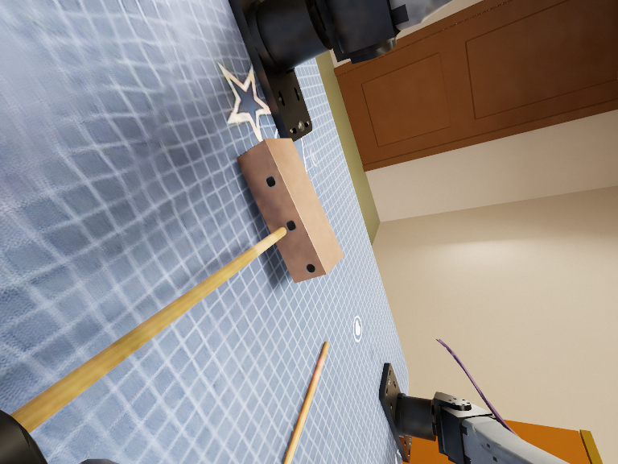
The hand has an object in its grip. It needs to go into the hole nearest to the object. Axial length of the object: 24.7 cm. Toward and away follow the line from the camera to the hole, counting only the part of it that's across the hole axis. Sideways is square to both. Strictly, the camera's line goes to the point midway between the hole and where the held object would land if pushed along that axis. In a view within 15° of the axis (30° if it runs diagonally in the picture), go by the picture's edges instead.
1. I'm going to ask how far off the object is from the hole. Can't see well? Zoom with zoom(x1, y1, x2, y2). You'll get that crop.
zoom(240, 200, 340, 300)
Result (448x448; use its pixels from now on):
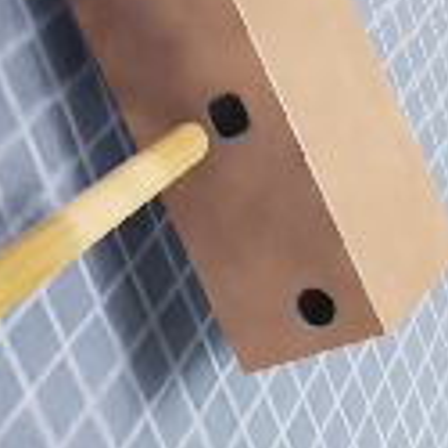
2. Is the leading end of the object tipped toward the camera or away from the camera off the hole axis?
Away
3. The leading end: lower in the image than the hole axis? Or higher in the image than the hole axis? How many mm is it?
0.4 mm lower
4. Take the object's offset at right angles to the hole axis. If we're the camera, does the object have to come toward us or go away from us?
toward us
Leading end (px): (193, 138)
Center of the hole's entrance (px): (228, 116)
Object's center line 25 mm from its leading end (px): (139, 178)
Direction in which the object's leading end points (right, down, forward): [0.27, -0.26, 0.93]
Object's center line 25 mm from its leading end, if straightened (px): (116, 181)
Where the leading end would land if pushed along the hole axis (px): (222, 122)
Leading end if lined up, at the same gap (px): (200, 132)
